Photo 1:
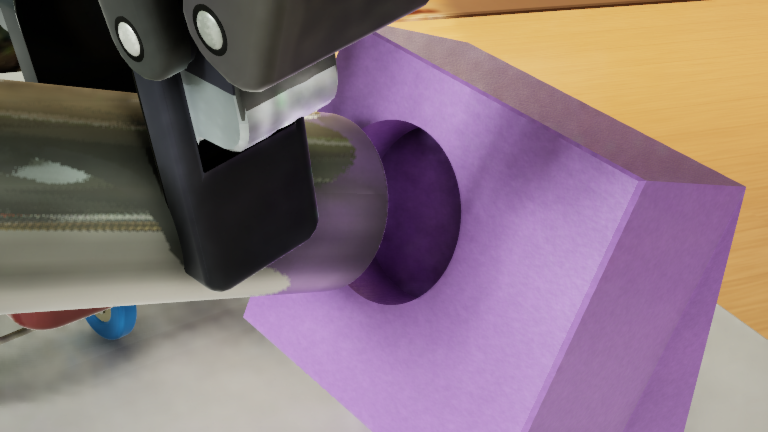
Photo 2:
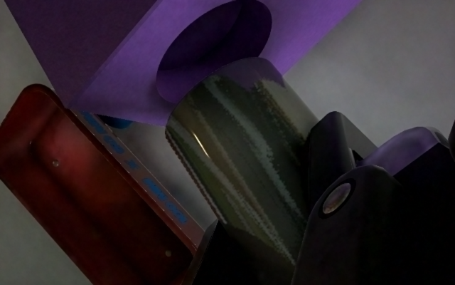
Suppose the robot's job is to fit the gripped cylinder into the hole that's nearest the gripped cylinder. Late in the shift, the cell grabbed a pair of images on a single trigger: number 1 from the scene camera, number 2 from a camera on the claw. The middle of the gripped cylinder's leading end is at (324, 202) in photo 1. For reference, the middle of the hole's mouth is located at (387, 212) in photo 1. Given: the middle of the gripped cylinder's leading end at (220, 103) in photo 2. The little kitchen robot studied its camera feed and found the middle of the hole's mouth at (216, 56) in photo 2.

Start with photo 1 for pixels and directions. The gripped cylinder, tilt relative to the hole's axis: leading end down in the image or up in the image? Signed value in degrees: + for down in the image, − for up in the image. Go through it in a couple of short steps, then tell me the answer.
Leading end at (324, 202)
50 mm back along its center line: (83, 198)
If it were straight, that would be at (85, 197)
The difference has a component of 1.1 px down in the image
At about 6.77 px/mm, that's 1.1 / 6.77 = 0.2 mm
Its back end leans asin(0.2 / 50) = 0° that way
So: 0
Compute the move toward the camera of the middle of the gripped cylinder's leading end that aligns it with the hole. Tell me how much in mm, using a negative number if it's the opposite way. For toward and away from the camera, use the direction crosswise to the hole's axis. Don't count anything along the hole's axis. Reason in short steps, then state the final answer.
Photo 1: leading end at (324, 202), hole at (387, 212)
Photo 2: leading end at (220, 103), hole at (216, 56)
Let g be the gap along the axis, d the offset away from photo 1's camera, and s the offset downward in photo 1
s ≈ -1.7 mm
In photo 1 it looks 11.6 mm out along the axis: 0.66 g + 0.75 d = 11.6
In photo 2 it looks -6.6 mm across the axis (right is positive): -0.77 d + 0.64 s = -6.6
Solving: g = 9.4 mm, d = 7.2 mm
So: +7.2
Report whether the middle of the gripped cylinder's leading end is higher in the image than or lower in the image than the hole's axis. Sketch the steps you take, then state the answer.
Leading end at (324, 202), hole at (387, 212)
Gap along the axis ≈ 9.4 mm
Pushed straight in, it lands at (359, 202)
Its miss has a component of 9.0 px up in the image
Scale that way ≈ 5.35 px/mm
Offset = 9.0 / 5.35 = 1.7 mm
So: higher
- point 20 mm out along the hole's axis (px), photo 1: (309, 211)
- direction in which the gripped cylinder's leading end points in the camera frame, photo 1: [0.67, 0.00, 0.74]
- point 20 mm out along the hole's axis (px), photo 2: (262, 114)
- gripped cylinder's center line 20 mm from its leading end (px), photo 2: (266, 165)
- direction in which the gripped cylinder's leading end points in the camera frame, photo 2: [-0.55, -0.76, 0.35]
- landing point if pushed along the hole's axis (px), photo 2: (200, 77)
